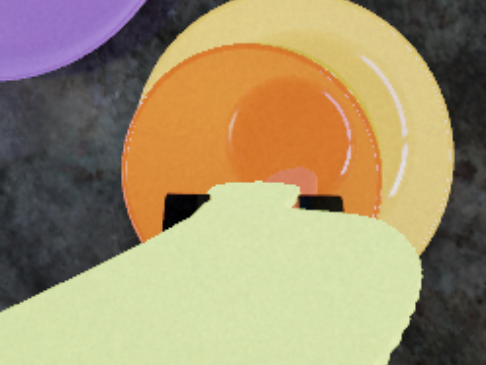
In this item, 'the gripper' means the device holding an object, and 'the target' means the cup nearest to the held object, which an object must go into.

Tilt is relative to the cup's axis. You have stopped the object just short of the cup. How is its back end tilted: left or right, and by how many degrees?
Right, 10°
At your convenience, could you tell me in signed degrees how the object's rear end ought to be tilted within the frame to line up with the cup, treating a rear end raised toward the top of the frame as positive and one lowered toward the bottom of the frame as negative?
-9°
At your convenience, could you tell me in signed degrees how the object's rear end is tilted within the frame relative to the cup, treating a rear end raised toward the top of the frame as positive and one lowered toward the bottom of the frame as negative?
+9°
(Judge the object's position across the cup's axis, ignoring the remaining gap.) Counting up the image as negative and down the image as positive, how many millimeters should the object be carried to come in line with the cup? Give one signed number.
-1.5 mm
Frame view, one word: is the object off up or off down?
down
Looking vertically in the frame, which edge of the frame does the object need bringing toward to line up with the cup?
The top edge
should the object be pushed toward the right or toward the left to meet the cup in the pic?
toward the left
